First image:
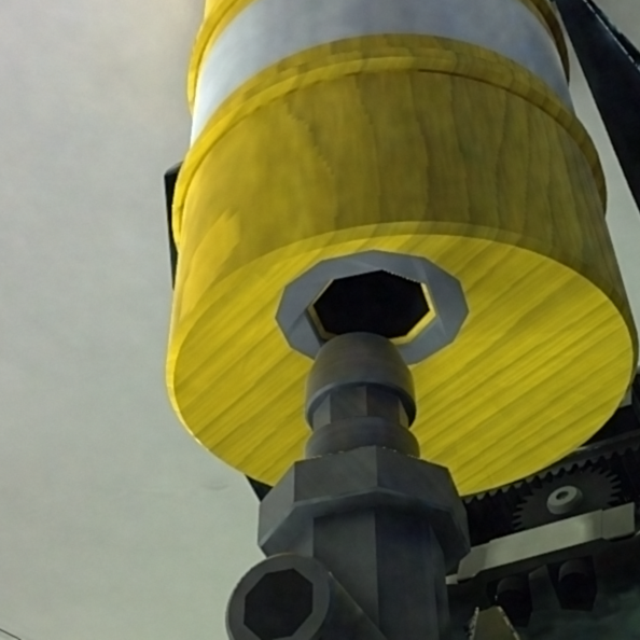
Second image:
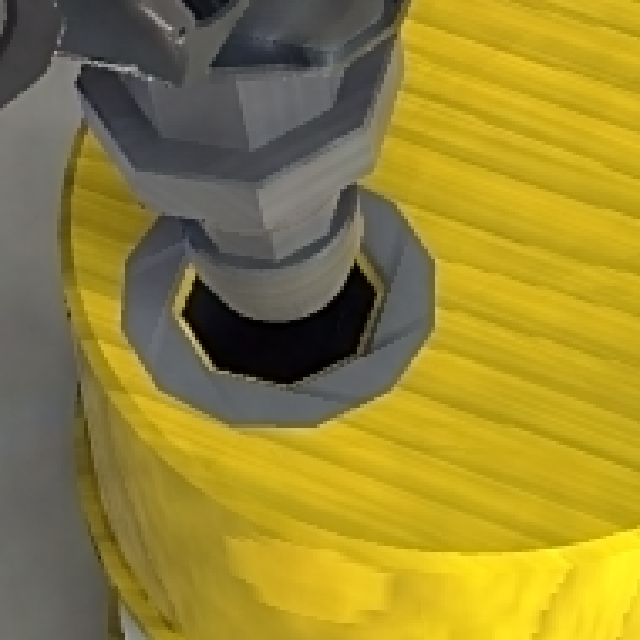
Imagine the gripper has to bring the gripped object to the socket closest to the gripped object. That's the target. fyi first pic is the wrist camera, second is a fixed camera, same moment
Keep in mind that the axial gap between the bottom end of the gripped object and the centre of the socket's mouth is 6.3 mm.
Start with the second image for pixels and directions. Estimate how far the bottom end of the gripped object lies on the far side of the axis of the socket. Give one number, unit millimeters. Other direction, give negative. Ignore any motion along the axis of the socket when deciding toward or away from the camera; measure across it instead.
-1.8
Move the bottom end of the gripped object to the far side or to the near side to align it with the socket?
Far side
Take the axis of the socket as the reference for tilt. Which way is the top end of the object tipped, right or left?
It's tipped left.
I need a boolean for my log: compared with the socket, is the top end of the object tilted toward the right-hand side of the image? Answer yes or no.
no
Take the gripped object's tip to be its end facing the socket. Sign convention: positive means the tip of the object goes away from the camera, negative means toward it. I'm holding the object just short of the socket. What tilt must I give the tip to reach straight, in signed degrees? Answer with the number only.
-2
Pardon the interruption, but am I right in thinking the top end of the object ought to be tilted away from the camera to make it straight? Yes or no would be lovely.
Yes
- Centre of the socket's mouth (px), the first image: [371, 314]
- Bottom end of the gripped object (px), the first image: [358, 359]
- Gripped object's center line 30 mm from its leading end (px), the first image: [367, 610]
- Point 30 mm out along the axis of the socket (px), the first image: [388, 556]
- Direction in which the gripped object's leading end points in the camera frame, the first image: [-0.03, -0.67, 0.74]
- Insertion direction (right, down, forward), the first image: [-0.05, -0.72, 0.69]
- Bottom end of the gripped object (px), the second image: [281, 264]
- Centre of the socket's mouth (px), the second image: [278, 296]
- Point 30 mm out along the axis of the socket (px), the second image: [255, 20]
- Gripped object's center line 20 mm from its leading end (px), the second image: [244, 91]
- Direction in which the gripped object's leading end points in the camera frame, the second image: [0.11, 0.45, 0.88]
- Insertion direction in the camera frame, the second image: [0.05, 0.49, 0.87]
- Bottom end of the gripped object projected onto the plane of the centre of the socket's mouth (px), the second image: [285, 316]
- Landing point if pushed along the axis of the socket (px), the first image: [356, 315]
